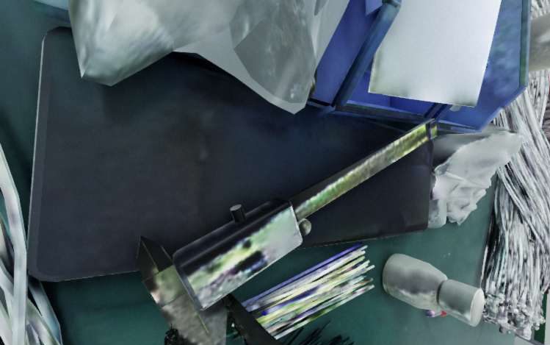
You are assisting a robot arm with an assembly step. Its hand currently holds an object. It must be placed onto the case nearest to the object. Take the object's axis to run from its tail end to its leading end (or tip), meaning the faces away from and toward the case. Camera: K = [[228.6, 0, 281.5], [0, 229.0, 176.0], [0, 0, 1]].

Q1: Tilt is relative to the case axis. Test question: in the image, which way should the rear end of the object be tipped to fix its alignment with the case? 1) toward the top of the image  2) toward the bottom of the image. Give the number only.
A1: 1

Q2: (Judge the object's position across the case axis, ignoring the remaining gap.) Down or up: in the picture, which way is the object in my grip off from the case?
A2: down

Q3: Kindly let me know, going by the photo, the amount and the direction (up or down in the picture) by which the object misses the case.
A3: Down, 4.3 mm
